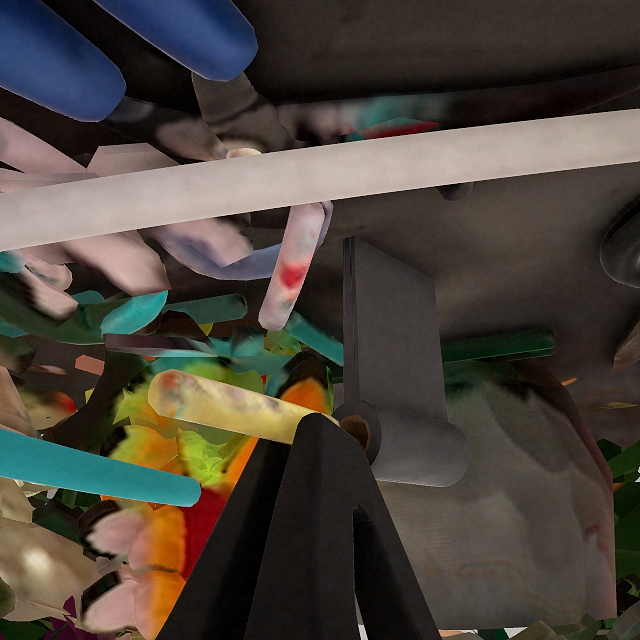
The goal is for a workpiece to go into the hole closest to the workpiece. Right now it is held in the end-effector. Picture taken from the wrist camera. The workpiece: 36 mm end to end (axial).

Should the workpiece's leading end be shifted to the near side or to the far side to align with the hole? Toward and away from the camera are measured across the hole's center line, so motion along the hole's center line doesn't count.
far side
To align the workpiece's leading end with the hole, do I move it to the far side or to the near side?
far side
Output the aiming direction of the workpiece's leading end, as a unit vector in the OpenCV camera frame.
[0.67, 0.30, 0.67]
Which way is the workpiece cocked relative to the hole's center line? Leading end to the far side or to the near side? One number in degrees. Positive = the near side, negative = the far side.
1
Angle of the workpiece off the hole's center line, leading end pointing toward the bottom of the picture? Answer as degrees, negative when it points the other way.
3
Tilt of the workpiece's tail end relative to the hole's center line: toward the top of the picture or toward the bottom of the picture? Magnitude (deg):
3 degrees up
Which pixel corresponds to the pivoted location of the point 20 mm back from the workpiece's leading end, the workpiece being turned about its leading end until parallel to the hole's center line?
x=246, y=420
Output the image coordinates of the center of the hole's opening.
x=351, y=437
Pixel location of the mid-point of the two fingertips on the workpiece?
x=312, y=433
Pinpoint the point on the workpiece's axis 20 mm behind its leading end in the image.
x=246, y=413
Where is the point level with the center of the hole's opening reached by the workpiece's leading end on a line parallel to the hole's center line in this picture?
x=359, y=440
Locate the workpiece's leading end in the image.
x=333, y=436
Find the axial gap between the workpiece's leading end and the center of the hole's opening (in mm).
7.0
